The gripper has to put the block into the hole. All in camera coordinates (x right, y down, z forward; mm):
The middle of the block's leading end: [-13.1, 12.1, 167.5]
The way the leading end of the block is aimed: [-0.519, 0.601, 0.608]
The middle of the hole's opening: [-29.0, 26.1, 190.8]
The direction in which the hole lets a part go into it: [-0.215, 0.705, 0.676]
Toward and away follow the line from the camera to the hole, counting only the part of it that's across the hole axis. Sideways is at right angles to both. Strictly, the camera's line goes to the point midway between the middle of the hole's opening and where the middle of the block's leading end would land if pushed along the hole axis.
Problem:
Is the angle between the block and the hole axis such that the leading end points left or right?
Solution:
Left
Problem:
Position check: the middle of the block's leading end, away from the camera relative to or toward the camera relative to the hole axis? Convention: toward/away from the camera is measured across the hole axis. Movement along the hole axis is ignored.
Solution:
Toward
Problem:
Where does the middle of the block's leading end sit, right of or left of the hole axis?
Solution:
Right
